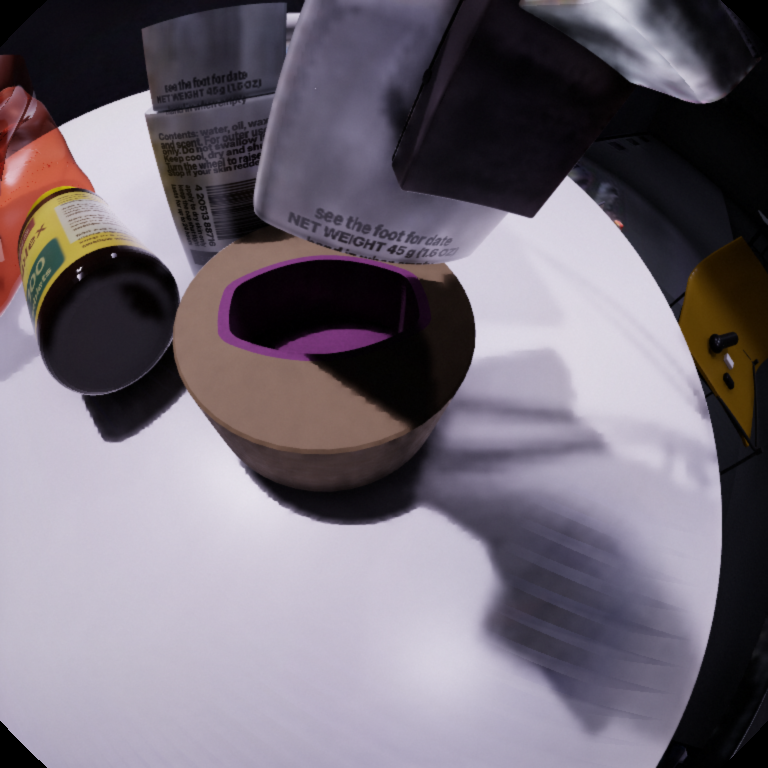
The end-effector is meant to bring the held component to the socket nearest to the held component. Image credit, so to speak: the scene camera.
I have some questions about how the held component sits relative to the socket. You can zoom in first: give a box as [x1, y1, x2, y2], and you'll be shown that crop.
[180, 60, 590, 470]
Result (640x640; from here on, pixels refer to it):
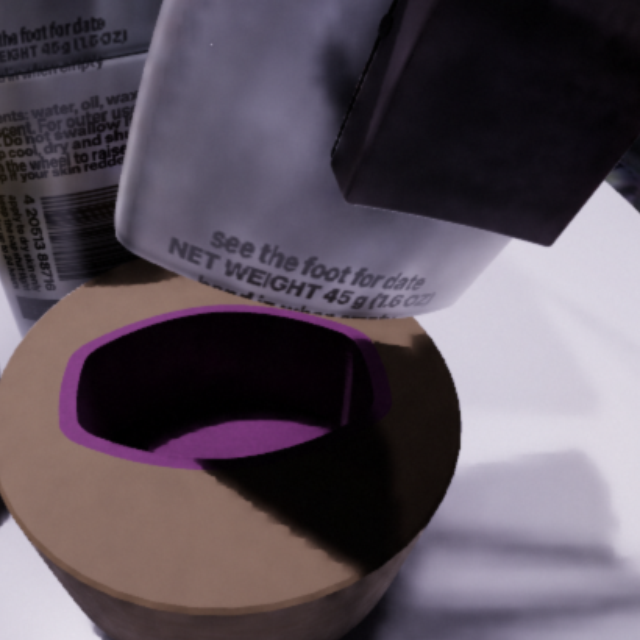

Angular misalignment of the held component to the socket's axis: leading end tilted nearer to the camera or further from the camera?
further

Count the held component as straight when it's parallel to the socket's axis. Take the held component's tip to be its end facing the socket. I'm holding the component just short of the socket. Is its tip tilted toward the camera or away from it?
Away from the camera.

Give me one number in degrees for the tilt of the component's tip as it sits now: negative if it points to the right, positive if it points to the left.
+14°

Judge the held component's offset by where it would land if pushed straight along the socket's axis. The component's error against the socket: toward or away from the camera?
Away

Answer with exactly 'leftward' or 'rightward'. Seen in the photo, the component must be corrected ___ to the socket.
leftward

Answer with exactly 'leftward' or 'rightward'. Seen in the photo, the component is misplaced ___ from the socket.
rightward
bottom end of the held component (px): (300, 229)
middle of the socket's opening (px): (224, 375)
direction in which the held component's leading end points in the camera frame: [-0.37, 0.37, 0.85]
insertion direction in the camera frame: [-0.12, 0.50, 0.86]
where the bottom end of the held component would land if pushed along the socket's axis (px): (283, 367)
